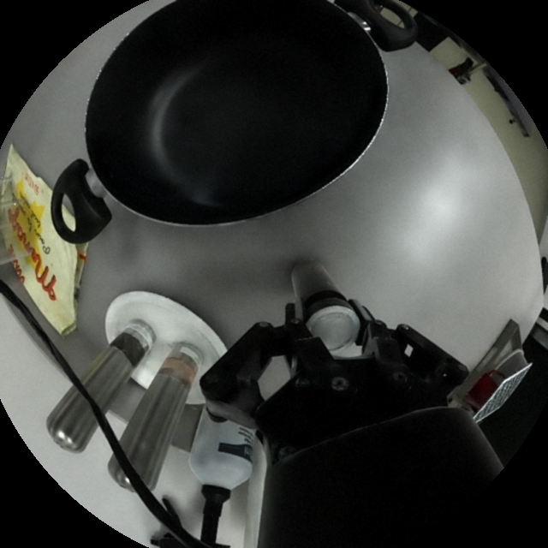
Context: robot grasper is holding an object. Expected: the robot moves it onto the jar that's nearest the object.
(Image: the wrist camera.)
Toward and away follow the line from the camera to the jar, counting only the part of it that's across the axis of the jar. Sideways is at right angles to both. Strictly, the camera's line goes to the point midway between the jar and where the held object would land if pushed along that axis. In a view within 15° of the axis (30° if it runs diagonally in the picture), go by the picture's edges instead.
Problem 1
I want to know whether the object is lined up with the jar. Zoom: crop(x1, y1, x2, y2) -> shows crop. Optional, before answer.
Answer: crop(290, 260, 390, 360)
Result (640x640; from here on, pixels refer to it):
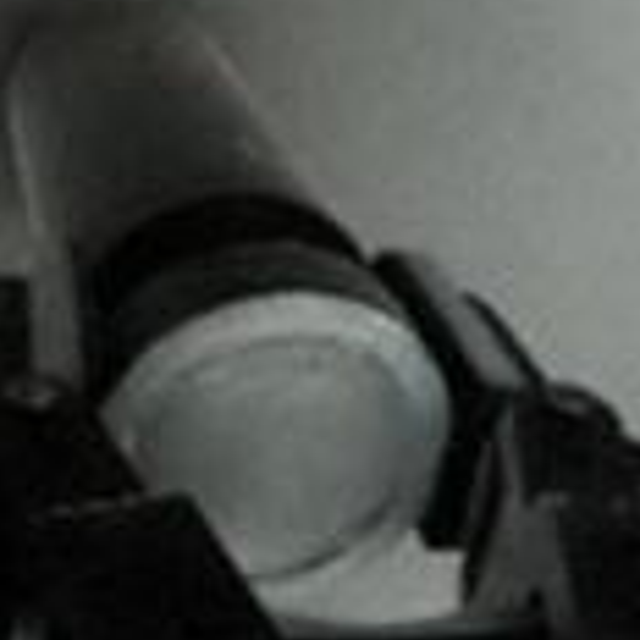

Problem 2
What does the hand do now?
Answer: It's lined up and straight, so push it straight on.

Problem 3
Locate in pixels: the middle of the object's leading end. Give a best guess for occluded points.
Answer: [247, 403]

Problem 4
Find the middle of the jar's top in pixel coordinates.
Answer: [225, 342]

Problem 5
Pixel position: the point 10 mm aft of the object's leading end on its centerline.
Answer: [266, 452]

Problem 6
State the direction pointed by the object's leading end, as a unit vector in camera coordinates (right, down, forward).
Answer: [0.03, -0.32, 0.95]

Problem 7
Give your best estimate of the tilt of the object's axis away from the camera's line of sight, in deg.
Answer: 34.7

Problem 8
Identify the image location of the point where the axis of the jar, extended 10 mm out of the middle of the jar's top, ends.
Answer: [243, 384]

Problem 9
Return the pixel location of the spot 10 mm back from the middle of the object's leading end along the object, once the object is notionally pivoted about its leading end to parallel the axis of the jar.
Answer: [268, 452]

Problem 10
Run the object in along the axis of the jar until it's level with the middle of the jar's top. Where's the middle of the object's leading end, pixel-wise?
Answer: [221, 341]
